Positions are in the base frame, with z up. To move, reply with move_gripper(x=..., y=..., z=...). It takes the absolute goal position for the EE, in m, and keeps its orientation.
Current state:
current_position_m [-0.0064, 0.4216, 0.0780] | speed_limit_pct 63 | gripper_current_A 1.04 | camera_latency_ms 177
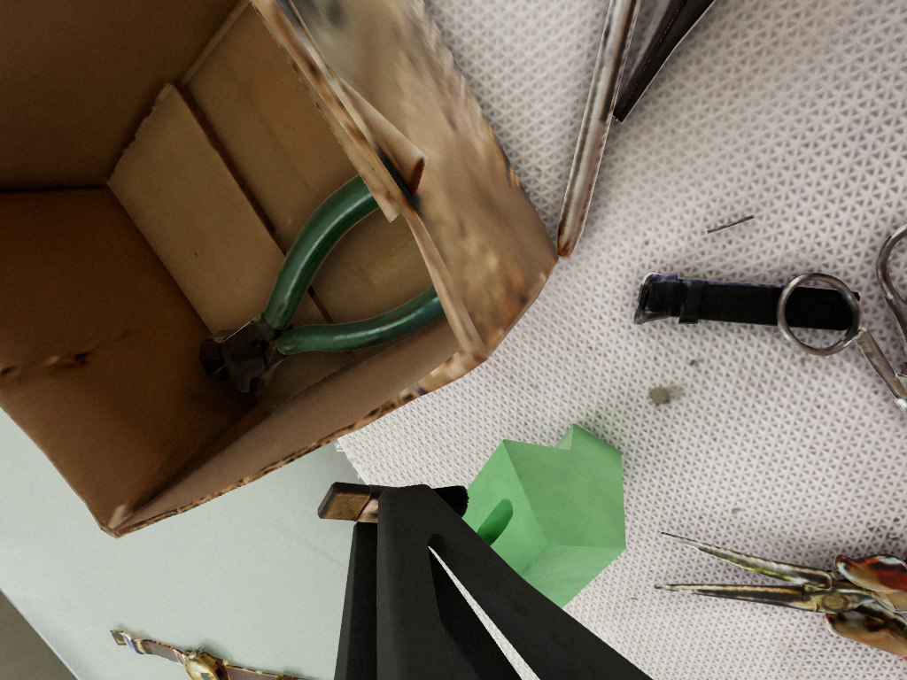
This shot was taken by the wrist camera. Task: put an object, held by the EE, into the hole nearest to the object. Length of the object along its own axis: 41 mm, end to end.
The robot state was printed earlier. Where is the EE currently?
[-0.0064, 0.4216, 0.0780]
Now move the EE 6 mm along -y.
move_gripper(x=-0.0064, y=0.4156, z=0.0780)
